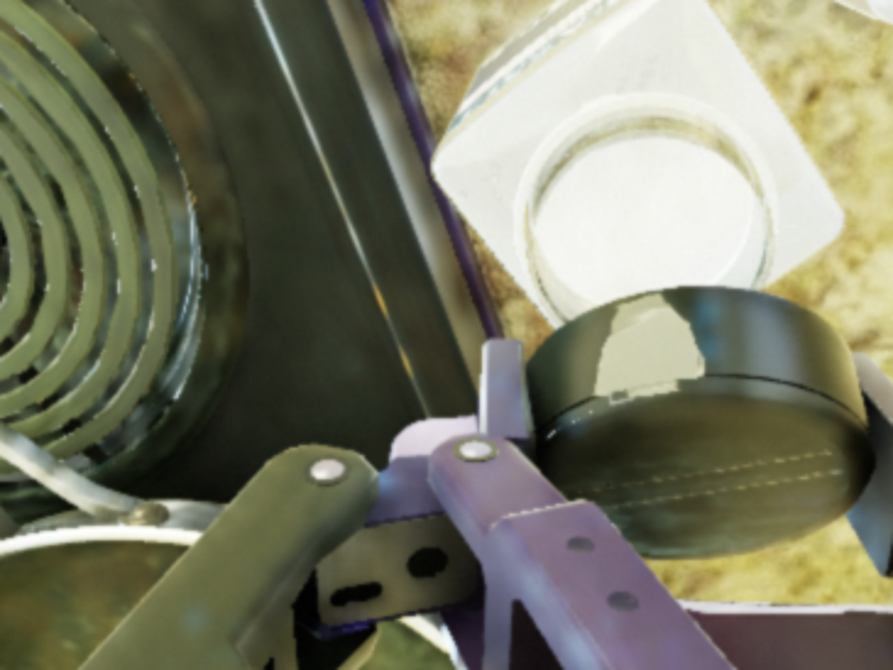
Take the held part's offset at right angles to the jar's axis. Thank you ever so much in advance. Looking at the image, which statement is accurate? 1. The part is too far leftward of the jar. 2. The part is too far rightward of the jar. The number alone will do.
2

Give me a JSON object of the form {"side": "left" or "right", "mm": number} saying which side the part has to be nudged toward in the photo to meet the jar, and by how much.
{"side": "left", "mm": 1.0}

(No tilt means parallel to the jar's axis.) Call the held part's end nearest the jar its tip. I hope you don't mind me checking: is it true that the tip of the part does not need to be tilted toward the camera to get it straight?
Yes

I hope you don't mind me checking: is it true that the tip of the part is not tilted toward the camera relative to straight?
No

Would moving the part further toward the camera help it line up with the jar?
Yes
